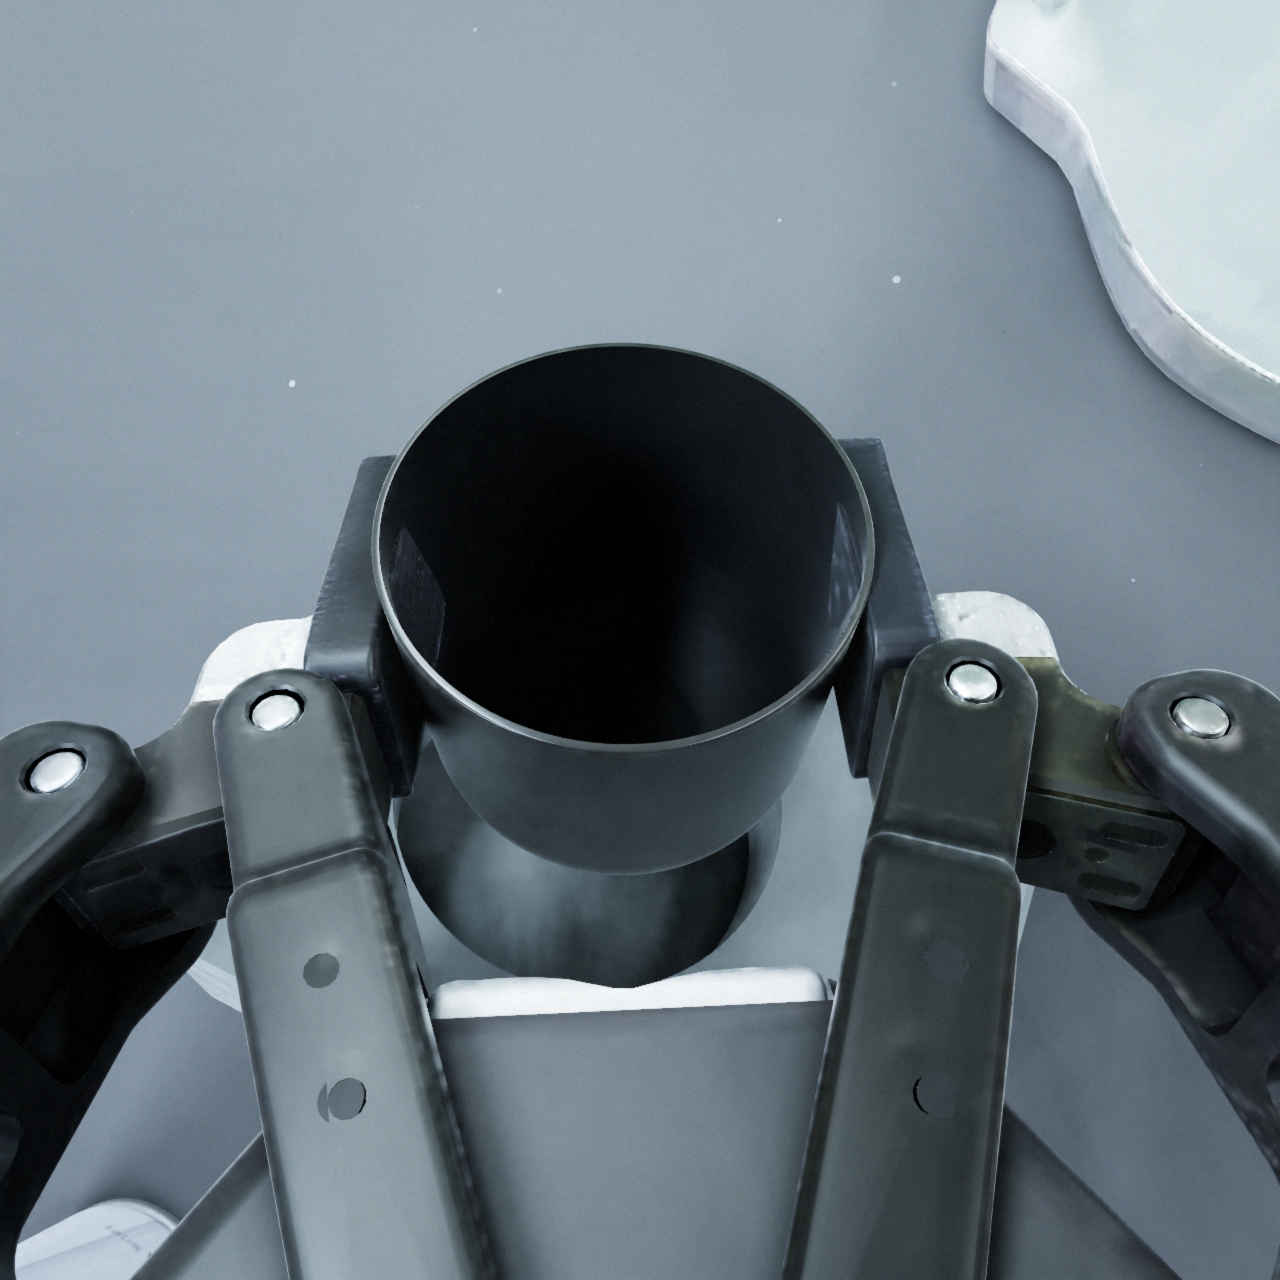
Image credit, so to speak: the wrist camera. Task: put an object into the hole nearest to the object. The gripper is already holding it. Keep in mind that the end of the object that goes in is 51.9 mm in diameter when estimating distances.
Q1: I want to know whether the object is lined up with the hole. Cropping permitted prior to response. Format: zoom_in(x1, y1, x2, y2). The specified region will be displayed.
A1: zoom_in(480, 430, 1190, 1140)
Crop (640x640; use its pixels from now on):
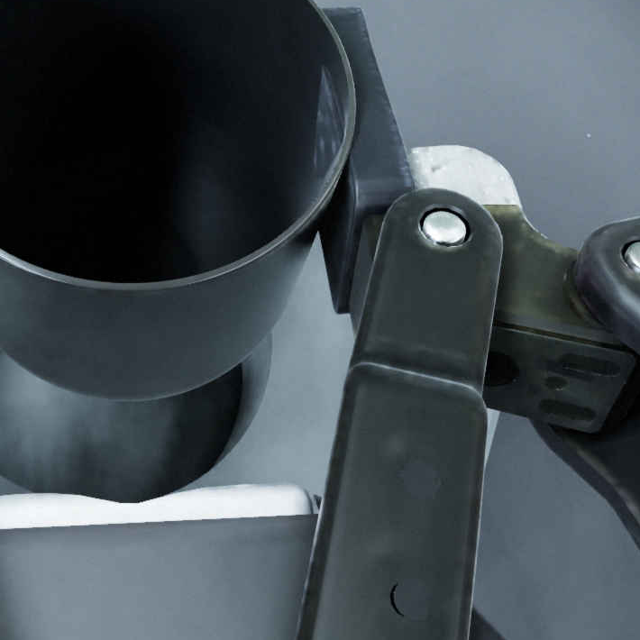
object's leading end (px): (127, 276)
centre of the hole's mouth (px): (101, 323)
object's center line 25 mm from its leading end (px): (128, 202)
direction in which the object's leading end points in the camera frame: [-0.02, 0.50, 0.86]
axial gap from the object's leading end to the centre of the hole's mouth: 4 mm
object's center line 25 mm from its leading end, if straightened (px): (154, 208)

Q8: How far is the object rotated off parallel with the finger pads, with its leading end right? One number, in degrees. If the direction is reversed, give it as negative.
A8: -3

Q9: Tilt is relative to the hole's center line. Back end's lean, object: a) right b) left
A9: b

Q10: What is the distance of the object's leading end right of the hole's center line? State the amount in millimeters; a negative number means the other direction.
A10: 1

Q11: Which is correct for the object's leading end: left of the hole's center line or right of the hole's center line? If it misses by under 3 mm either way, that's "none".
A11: none

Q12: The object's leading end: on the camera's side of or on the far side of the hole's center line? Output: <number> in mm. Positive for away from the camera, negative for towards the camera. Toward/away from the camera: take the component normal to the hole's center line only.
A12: 8

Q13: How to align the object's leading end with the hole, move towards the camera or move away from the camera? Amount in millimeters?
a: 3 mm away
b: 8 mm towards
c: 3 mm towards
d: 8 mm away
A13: b
